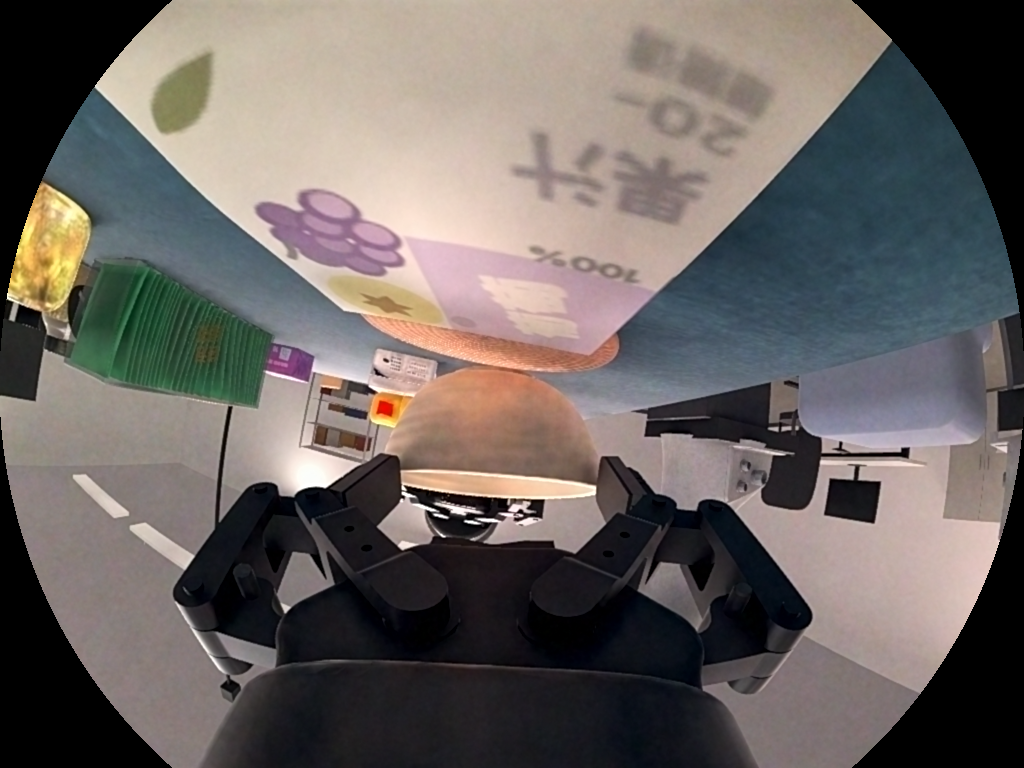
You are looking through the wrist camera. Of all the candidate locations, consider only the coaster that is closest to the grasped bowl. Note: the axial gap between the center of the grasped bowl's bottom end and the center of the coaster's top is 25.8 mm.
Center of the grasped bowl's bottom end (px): (495, 385)
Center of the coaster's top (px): (481, 338)
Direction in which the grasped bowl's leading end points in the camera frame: [0.07, -0.92, 0.39]
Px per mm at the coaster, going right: 1.7
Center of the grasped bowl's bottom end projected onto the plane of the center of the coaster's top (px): (503, 341)
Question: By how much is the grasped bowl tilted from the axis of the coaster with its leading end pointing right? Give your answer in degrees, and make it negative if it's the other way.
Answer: -5
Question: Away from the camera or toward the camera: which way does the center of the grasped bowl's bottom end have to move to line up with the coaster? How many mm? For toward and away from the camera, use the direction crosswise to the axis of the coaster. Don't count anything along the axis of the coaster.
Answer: Hard to tell from this view: somewhere between 2.0 mm away and 12.0 mm away. A closer look or another angle would help.
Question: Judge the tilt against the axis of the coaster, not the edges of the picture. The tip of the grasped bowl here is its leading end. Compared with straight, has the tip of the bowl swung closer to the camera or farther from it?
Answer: farther
